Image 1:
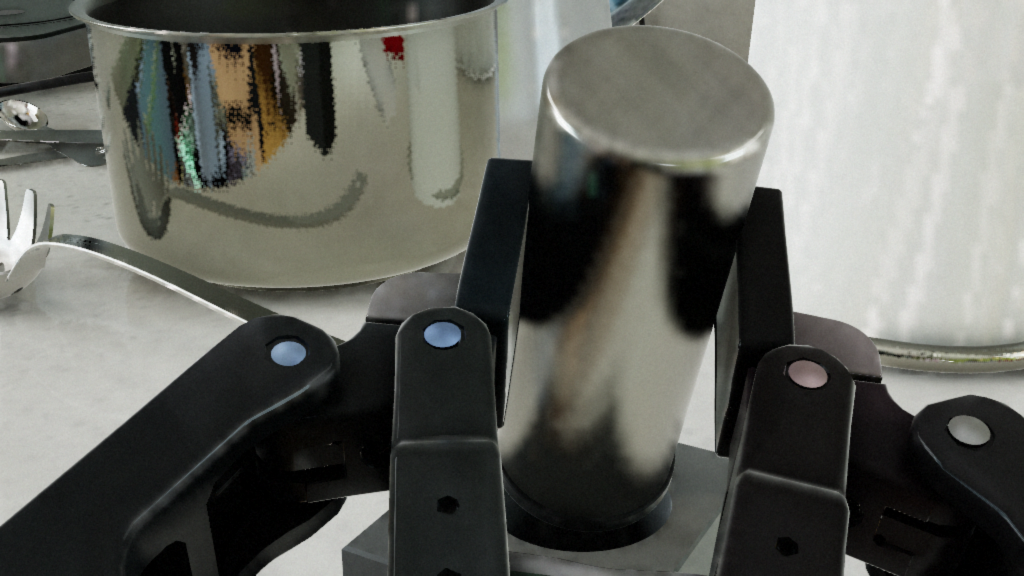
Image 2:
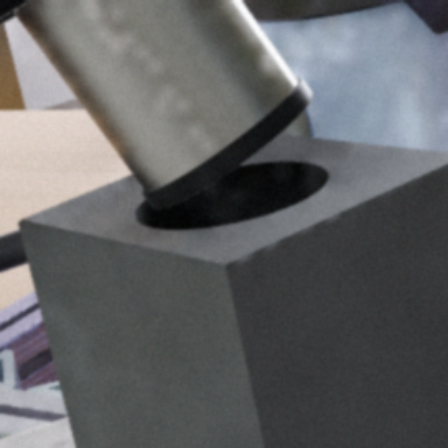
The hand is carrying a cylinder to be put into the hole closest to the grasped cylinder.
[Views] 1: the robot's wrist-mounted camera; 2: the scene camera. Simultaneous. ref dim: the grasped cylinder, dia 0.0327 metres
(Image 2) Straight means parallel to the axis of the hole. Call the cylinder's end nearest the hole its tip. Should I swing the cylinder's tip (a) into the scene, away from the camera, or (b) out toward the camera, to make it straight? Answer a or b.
a

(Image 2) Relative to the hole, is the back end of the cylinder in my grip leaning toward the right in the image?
No

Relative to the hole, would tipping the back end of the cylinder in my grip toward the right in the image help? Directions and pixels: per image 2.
Yes

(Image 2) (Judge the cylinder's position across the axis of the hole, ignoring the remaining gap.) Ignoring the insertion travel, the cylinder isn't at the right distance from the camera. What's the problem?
It's too close to the camera.

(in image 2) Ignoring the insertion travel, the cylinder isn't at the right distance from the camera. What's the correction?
Move it farther from the camera.

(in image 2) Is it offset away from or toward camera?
Toward

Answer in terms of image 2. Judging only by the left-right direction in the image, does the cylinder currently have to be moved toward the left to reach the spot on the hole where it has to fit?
Yes
